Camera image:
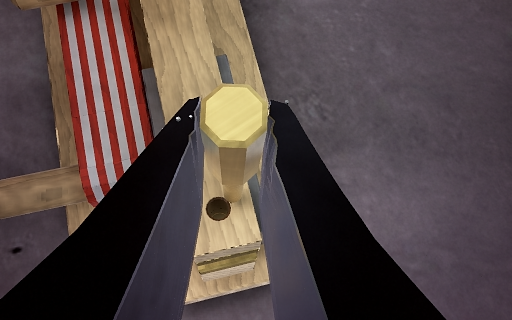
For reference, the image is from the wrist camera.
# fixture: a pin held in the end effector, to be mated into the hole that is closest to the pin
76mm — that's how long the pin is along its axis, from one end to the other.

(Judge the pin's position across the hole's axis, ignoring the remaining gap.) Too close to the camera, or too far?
Too far.
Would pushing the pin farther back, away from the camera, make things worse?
Yes
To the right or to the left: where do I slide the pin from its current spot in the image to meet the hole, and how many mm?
To the left, 5 mm
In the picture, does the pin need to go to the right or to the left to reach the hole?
It needs to go to the left.
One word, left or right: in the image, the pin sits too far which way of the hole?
right
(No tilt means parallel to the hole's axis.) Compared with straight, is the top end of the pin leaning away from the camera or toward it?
Toward
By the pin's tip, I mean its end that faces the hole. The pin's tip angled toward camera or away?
away
